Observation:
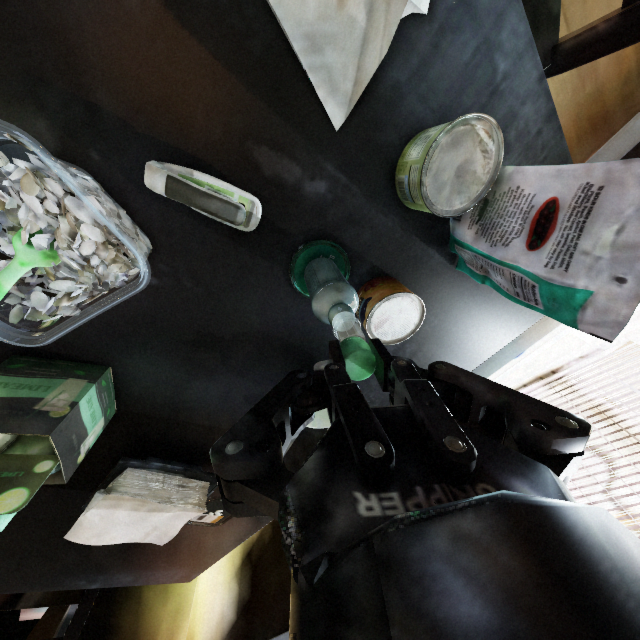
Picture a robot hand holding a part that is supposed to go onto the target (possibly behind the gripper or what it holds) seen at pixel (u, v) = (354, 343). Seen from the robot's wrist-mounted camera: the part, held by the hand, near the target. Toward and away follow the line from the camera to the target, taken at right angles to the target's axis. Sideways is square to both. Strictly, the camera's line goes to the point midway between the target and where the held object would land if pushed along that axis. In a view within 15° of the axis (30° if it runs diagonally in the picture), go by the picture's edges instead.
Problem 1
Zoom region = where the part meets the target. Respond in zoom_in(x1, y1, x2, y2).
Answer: zoom_in(300, 310, 400, 410)
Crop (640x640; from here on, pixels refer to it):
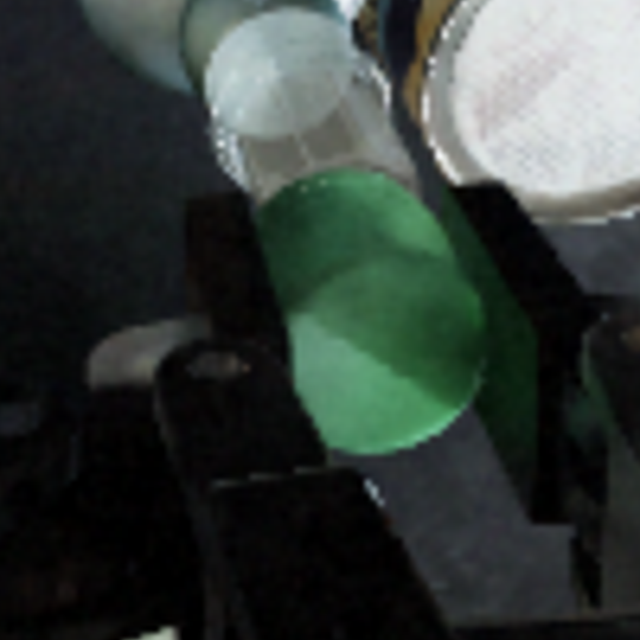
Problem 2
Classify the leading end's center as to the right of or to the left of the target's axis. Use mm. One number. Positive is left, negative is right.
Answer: 3.6
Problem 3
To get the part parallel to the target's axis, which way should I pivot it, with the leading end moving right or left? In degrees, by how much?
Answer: 0°
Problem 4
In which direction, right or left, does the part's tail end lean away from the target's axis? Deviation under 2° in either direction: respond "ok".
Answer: ok
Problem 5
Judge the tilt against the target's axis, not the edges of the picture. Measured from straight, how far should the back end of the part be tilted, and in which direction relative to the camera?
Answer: 16°, away from the camera
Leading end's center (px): (337, 263)
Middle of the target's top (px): (346, 214)
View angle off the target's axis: 43°
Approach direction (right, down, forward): [-0.17, -0.53, 0.83]
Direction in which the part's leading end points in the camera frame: [-0.05, -0.30, 0.95]
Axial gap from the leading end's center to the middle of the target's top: 7.8 mm
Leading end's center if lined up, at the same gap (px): (365, 254)
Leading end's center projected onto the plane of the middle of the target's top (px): (319, 223)
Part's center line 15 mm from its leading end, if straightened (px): (375, 349)
